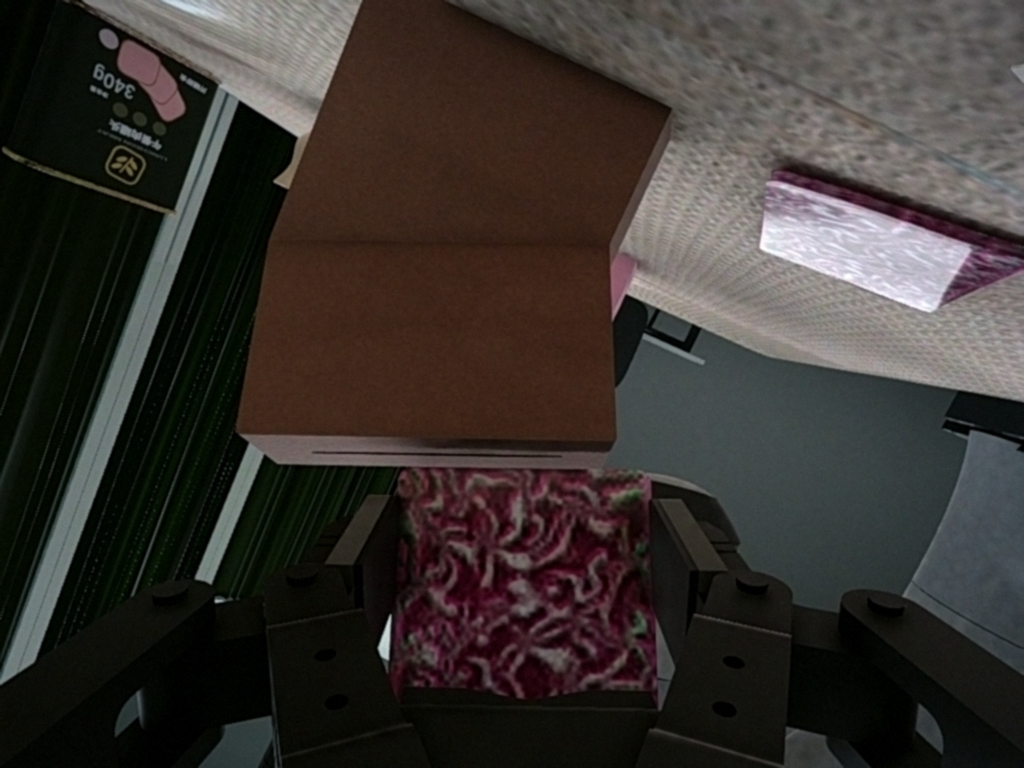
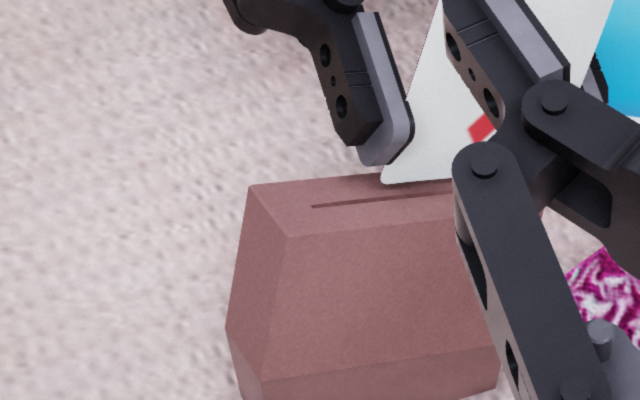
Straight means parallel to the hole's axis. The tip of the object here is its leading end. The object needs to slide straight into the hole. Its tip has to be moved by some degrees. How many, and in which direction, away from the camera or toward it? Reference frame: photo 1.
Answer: 7 degrees, away from the camera.
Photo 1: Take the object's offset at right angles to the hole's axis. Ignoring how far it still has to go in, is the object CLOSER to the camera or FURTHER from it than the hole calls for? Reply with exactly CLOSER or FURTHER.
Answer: CLOSER
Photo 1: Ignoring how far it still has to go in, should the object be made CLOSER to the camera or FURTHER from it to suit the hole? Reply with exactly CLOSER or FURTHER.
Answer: FURTHER
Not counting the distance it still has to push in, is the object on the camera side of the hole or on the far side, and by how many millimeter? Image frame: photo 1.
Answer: On the camera side, 3.2 mm.
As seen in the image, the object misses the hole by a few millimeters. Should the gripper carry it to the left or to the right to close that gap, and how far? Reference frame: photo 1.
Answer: To the left, 20.2 mm
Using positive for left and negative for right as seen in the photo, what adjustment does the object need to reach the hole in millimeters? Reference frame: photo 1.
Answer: +20.2 mm
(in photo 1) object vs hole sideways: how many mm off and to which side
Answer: 20.2 mm, right
